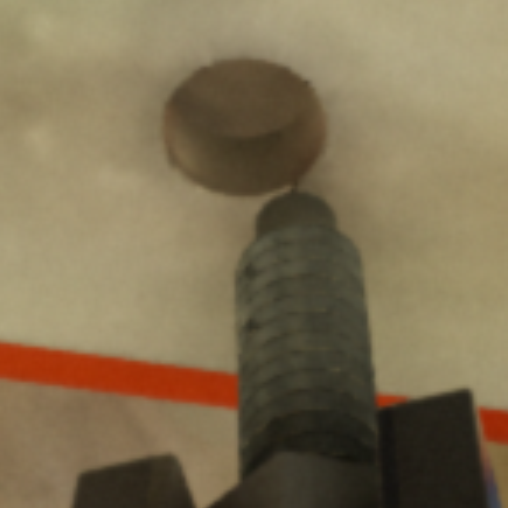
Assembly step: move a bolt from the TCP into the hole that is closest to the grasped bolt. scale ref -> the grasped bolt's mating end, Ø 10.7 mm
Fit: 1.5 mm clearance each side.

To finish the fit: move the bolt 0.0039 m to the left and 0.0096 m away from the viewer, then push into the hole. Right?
Not yet. That move goes the wrong way. Shift the bolt 0.0039 m to the left and 0.0096 m toward the viewer. Then guide it straight in.

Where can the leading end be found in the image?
(295, 222)

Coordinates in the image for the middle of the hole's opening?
(245, 131)

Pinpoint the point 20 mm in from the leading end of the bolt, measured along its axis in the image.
(305, 363)

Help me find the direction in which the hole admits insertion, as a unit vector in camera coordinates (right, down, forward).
[-0.10, -0.60, 0.79]

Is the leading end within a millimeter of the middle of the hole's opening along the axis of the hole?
yes

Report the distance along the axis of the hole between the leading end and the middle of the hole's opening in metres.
0.0004 m

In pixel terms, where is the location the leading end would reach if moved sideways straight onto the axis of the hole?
(245, 134)

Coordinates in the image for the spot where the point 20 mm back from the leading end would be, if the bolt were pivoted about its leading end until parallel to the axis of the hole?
(307, 364)

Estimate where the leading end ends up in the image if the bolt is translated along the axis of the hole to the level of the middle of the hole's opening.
(295, 220)
